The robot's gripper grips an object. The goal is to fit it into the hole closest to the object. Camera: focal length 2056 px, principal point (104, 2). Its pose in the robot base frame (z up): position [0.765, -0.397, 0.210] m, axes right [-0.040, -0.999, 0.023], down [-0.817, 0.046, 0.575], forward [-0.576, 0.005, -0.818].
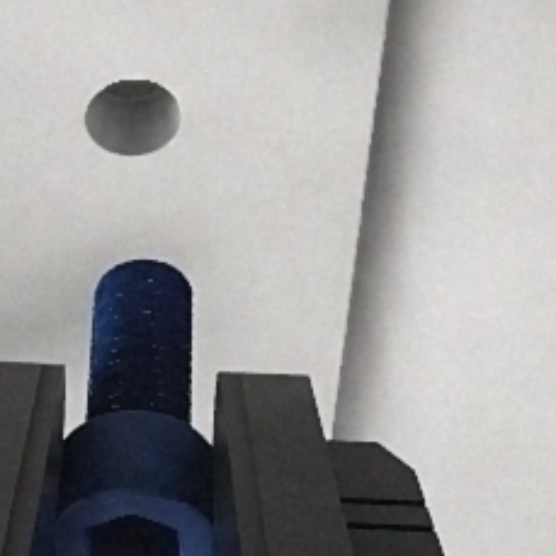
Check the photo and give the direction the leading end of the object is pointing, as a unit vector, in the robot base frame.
[-0.03, -0.06, -1.00]

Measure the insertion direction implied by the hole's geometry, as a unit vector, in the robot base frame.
[0.00, 0.00, -1.00]

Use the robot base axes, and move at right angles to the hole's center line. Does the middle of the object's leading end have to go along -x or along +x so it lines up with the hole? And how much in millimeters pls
2 mm -x

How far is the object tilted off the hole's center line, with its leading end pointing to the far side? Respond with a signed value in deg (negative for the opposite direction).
1.9

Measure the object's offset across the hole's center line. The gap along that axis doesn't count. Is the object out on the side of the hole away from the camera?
No

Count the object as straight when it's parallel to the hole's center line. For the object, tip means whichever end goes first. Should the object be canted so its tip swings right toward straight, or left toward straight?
Left

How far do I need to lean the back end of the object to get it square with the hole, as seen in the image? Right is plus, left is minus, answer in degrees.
3.6°

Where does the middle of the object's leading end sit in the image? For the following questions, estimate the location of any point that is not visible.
(143, 292)

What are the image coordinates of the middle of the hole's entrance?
(133, 118)

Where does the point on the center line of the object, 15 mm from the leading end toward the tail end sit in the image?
(138, 419)

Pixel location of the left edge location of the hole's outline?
(85, 121)

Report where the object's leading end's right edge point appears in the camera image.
(192, 291)

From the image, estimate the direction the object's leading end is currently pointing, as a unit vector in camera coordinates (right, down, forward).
[0.04, -0.55, 0.83]

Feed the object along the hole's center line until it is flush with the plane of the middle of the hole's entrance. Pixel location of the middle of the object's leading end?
(132, 98)

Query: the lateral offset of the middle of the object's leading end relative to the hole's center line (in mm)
2
